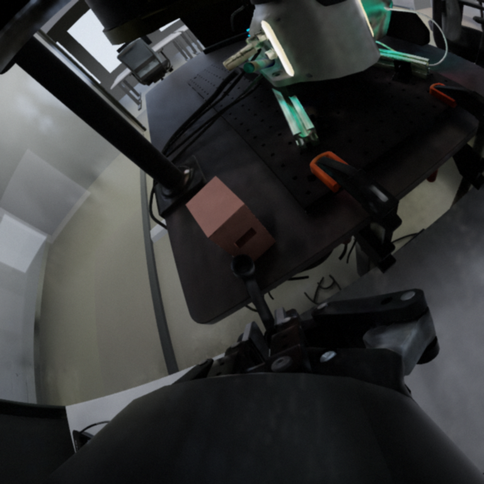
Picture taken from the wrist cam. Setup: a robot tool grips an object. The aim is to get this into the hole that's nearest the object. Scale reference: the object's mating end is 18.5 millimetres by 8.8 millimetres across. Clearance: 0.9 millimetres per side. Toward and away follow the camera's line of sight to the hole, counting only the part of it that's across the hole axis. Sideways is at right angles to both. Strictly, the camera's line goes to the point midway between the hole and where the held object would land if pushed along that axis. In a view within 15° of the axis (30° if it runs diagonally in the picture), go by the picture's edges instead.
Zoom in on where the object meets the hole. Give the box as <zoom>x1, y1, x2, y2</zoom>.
<zoom>180, 190, 320, 330</zoom>
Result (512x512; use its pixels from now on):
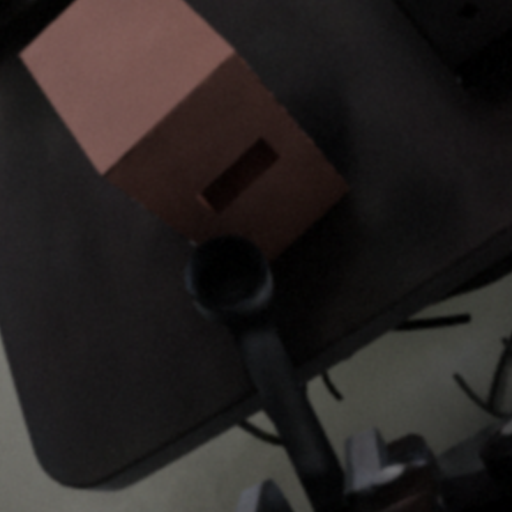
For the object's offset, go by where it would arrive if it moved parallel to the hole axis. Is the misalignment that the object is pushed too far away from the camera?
Yes
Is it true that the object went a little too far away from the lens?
Yes
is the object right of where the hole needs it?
no
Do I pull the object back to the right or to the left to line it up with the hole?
right
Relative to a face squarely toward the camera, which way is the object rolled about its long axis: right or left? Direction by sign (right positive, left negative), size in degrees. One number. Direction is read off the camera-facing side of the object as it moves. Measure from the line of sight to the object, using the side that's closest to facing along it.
1.4
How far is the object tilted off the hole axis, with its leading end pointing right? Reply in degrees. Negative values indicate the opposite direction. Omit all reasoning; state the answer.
10.5
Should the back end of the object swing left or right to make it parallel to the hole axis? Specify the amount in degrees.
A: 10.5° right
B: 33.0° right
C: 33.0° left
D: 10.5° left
A
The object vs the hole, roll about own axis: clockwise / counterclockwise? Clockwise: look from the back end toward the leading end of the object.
Clockwise
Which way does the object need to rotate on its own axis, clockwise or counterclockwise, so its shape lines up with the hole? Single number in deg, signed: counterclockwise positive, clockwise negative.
16.7
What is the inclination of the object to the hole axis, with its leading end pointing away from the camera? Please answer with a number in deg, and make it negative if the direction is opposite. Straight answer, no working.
-4.2
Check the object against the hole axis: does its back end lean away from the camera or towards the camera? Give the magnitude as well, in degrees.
Away, 4.2°
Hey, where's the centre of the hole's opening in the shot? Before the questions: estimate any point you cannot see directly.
(238, 176)
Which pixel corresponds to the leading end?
(213, 247)
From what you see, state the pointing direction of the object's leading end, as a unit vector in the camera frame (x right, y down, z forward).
[-0.38, -0.75, 0.54]
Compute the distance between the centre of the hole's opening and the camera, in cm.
19.9 cm
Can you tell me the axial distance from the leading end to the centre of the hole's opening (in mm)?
8 mm
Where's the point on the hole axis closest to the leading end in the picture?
(257, 198)
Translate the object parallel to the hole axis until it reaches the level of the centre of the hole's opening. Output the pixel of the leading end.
(196, 225)
